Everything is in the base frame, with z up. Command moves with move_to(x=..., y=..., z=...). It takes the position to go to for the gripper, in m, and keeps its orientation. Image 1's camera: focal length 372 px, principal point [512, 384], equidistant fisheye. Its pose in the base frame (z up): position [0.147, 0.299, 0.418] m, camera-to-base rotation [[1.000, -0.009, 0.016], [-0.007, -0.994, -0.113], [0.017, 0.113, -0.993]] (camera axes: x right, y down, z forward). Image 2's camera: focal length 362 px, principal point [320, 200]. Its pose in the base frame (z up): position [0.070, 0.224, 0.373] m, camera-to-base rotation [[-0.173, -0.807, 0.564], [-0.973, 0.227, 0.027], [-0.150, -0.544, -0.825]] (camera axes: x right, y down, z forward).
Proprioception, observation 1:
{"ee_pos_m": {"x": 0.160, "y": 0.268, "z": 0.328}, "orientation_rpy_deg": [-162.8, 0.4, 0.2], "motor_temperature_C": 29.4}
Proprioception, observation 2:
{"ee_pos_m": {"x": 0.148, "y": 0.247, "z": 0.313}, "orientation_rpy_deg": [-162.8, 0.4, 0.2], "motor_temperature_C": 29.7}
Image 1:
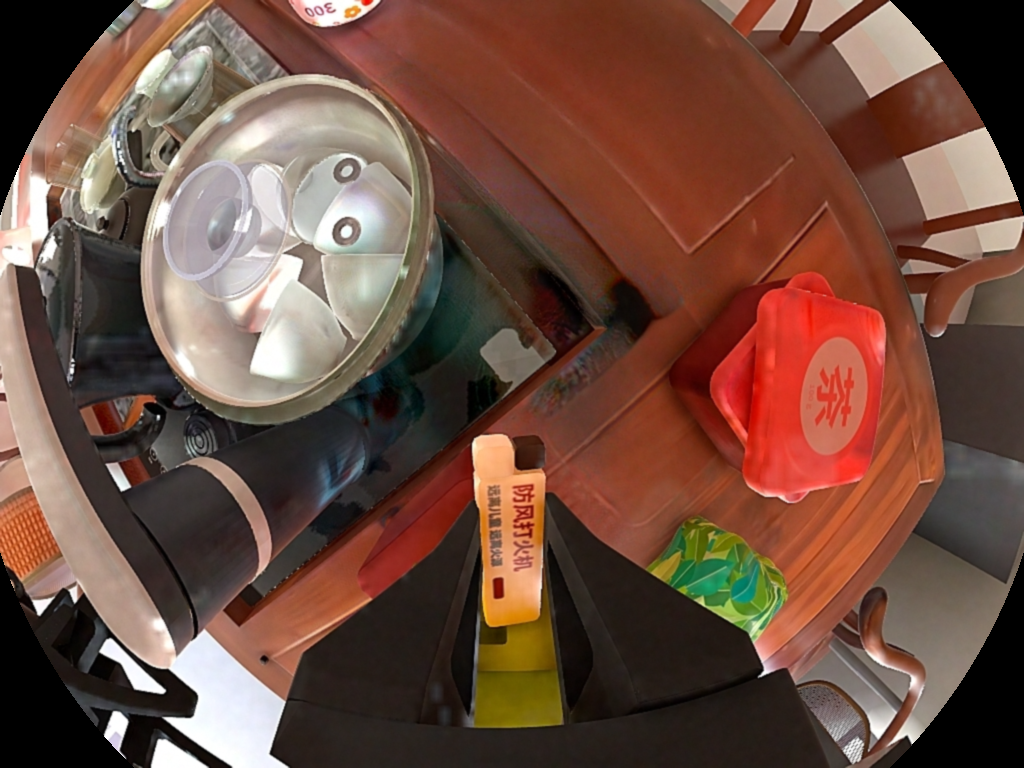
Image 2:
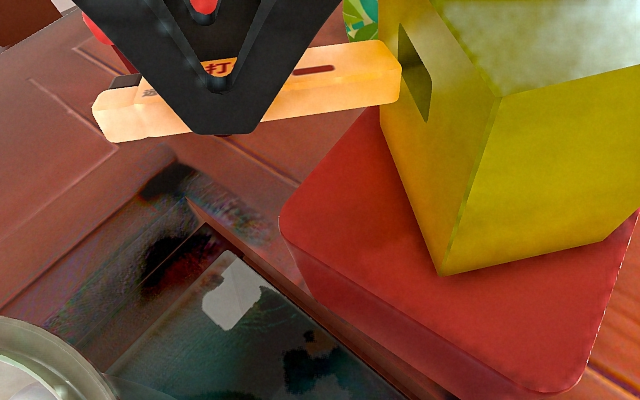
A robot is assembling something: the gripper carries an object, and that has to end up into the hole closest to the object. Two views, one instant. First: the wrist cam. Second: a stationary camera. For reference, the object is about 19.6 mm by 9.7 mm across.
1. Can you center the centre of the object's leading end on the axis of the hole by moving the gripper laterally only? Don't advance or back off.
move_to(x=0.135, y=0.247, z=0.321)

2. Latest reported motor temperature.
29.7 C

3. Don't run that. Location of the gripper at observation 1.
{"x": 0.160, "y": 0.268, "z": 0.328}
